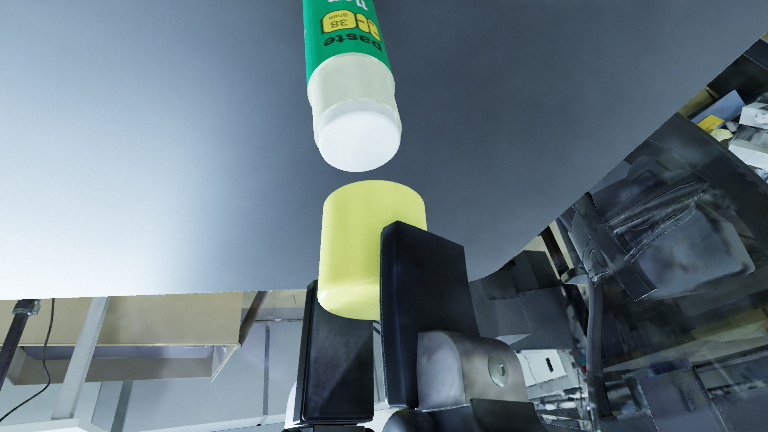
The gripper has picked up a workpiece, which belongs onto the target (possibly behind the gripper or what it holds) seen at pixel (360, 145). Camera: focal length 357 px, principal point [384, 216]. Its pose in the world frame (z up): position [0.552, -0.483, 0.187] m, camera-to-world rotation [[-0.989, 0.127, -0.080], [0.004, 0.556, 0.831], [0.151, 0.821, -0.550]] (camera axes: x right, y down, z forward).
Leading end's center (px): [374, 211]
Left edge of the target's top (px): [319, 152]
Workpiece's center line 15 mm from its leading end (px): [374, 255]
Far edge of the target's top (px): [364, 172]
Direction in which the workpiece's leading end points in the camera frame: [-0.03, -0.84, 0.54]
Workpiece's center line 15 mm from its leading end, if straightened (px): [381, 254]
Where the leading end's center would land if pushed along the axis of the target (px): [367, 172]
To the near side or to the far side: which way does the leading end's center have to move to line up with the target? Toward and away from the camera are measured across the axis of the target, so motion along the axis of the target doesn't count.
Near side
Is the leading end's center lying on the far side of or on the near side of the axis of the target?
Far side
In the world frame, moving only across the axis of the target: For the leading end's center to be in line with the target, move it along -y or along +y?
-y
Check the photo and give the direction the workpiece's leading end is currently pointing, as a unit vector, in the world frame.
[-0.12, -0.02, -0.99]
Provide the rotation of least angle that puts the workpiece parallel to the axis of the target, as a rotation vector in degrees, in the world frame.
[1, -7, 0]
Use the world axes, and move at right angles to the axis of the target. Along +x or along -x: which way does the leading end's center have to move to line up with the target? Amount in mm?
2 mm +x
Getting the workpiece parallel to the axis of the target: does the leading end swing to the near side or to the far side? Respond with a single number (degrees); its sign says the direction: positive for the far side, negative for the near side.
1
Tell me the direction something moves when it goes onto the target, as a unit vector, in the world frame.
[0.00, 0.00, -1.00]
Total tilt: 7°
